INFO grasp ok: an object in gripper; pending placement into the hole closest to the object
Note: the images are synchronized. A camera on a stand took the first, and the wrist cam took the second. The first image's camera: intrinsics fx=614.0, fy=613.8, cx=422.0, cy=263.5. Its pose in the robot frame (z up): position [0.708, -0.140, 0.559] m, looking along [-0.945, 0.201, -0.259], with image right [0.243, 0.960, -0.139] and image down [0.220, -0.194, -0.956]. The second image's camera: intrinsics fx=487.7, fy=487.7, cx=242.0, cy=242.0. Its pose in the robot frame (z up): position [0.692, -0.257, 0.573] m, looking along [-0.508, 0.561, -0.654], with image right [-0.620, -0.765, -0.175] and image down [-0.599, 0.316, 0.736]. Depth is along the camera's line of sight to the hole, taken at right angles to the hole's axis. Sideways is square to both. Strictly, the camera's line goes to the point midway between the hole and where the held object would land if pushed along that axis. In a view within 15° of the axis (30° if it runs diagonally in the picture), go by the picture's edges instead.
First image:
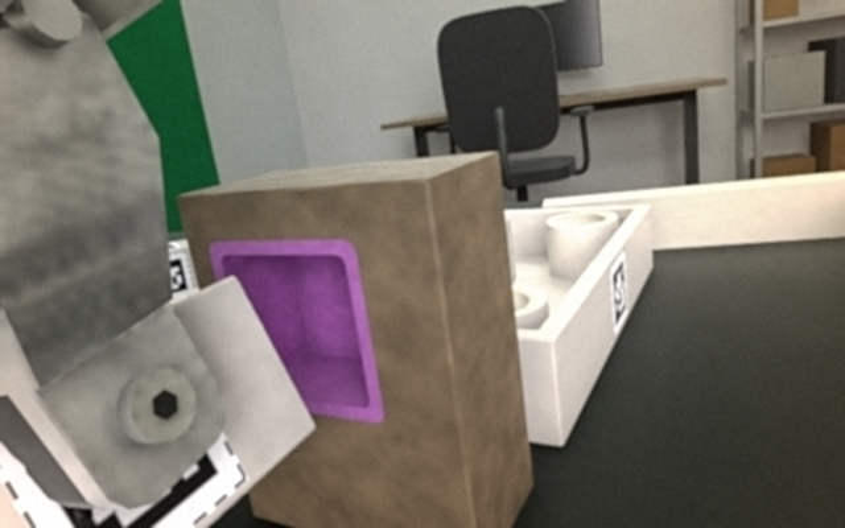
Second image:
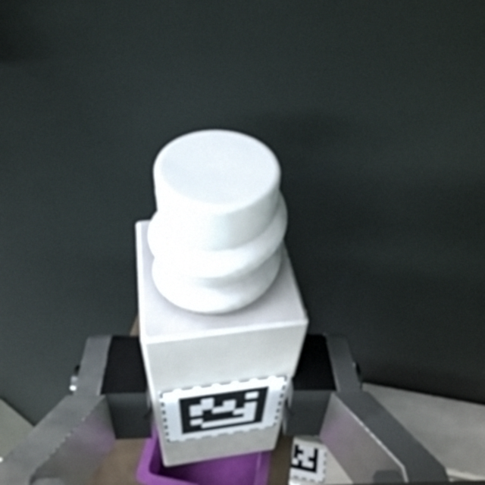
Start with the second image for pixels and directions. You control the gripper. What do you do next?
Roll the object 19.9° clockwise, as seen from its back end. Then slide it straight in.
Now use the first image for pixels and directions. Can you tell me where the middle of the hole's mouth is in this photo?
(293, 330)
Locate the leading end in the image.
(226, 371)
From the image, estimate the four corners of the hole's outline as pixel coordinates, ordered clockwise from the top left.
(219, 254), (343, 254), (371, 410), (251, 392)
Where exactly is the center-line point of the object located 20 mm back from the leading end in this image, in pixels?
(134, 430)
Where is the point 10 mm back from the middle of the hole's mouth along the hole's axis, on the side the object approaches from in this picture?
(260, 349)
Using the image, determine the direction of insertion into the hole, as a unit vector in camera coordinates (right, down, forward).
[0.47, -0.29, 0.83]
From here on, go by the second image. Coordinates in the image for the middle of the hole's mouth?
(212, 430)
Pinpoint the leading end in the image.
(213, 405)
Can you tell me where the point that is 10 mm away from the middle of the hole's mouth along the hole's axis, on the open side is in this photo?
(212, 418)
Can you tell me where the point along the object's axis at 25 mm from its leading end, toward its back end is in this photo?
(214, 362)
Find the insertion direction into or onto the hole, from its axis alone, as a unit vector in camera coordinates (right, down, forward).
[-0.06, 0.66, 0.75]
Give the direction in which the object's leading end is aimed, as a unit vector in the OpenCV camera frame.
[-0.05, 0.68, 0.73]
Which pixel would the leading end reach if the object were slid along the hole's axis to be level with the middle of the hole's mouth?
(212, 429)
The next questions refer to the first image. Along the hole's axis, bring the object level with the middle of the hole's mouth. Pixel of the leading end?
(293, 331)
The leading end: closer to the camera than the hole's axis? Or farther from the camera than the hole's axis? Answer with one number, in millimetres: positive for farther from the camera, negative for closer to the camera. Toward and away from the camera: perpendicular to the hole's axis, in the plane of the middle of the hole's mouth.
0
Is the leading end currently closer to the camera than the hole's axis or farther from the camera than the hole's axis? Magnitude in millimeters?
0 mm
